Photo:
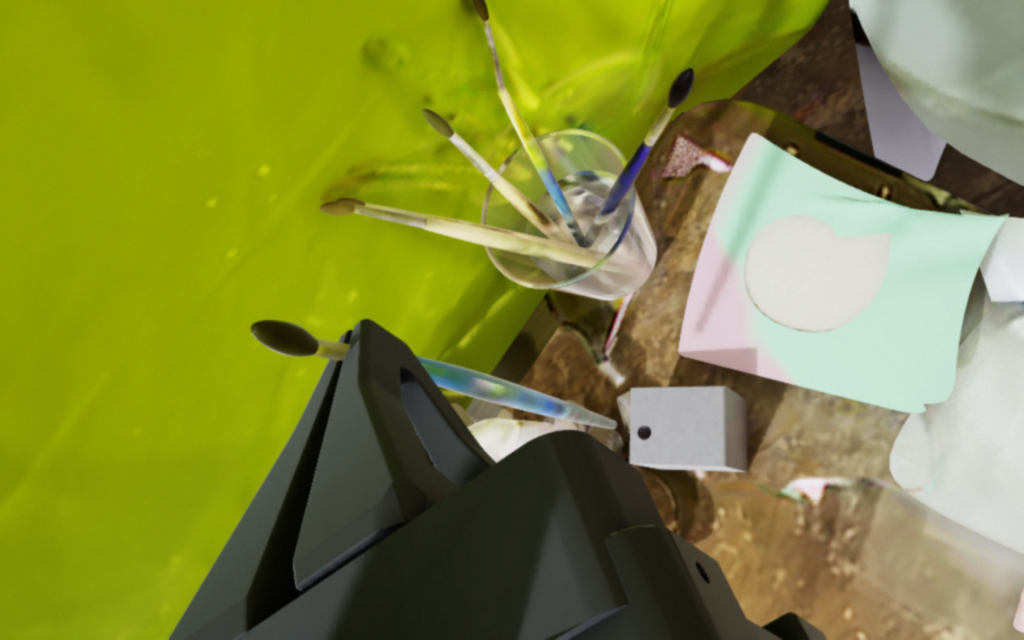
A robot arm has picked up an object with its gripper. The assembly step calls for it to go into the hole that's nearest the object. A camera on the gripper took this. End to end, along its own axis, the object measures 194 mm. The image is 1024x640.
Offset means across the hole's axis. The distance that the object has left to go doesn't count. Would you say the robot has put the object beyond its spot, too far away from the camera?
Yes

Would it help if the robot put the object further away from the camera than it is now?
No
